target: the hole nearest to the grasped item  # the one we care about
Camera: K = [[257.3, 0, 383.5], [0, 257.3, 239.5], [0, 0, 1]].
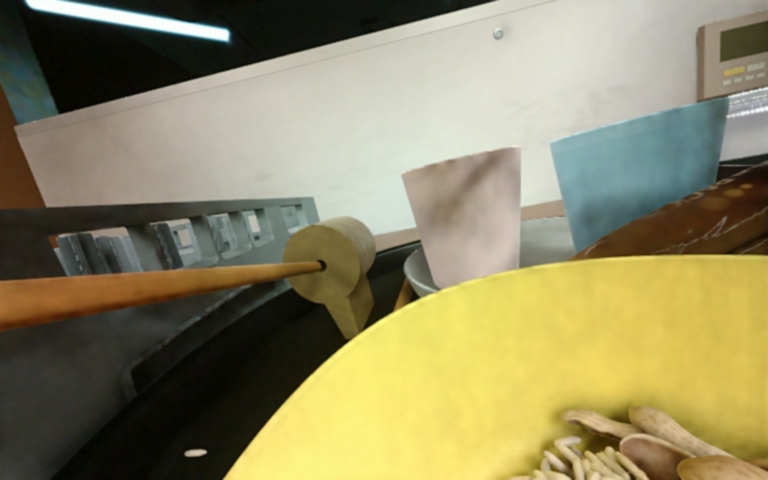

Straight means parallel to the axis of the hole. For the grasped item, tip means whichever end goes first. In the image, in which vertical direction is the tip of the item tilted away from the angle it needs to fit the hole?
Down
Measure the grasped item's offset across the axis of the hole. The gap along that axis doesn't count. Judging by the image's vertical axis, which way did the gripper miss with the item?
Up
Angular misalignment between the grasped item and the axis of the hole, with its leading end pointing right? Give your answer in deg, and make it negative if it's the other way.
3.6
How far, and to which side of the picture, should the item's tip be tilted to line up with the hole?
3.6° to the left
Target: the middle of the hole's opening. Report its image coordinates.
(320, 265)
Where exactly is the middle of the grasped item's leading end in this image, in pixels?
(317, 266)
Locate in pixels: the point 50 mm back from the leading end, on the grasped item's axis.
(247, 275)
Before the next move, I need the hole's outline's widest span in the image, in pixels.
13 px
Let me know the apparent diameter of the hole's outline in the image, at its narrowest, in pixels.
12 px
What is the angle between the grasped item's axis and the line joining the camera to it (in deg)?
27.3°
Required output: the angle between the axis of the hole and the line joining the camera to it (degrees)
29.0°
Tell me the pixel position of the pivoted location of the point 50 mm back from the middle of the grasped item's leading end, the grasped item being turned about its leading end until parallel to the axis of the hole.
(256, 311)
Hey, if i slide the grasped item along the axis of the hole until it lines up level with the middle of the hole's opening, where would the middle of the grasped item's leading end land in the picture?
(322, 263)
